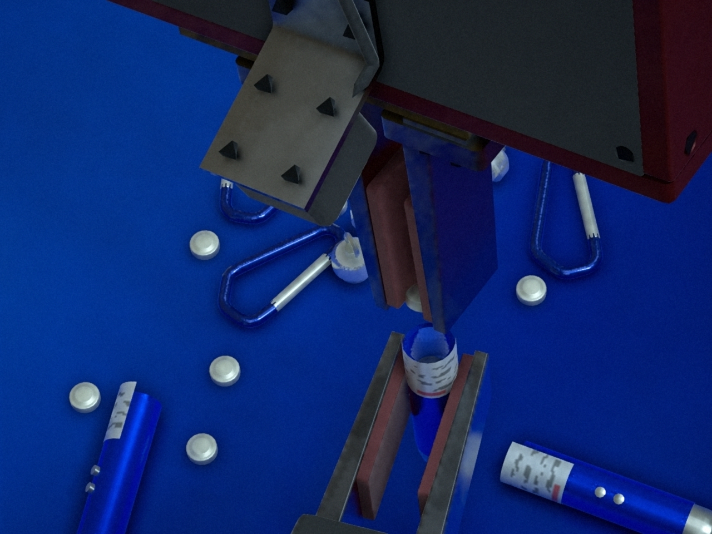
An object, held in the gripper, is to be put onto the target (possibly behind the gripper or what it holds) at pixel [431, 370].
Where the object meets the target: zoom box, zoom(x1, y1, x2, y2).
zoom(360, 280, 500, 420)
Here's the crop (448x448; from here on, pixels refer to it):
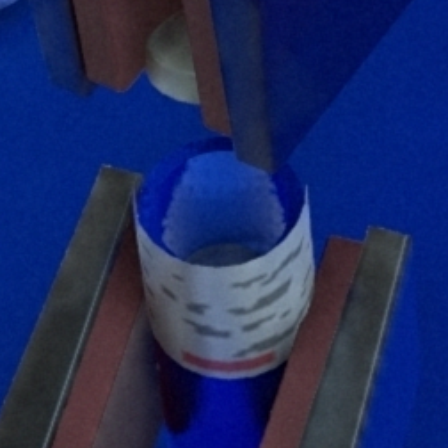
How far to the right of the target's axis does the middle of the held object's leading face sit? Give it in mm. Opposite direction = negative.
-0.5
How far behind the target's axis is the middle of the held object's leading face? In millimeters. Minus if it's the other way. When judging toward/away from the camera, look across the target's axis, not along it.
2.2
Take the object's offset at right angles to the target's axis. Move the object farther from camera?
No
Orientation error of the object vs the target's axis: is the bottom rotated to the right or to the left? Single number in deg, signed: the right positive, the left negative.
-6.1
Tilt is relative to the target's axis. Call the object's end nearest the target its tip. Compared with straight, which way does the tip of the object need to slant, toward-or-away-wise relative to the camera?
Away from the camera
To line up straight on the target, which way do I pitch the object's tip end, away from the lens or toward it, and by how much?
Away from the lens, 24.3°
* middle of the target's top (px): (228, 288)
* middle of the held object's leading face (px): (203, 71)
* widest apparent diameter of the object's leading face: 117 px
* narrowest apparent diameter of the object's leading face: 69 px
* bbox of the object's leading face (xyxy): [145, 37, 262, 106]
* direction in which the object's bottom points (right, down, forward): [-0.02, 0.81, 0.58]
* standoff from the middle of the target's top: 31.8 mm
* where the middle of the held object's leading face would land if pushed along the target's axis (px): (220, 264)
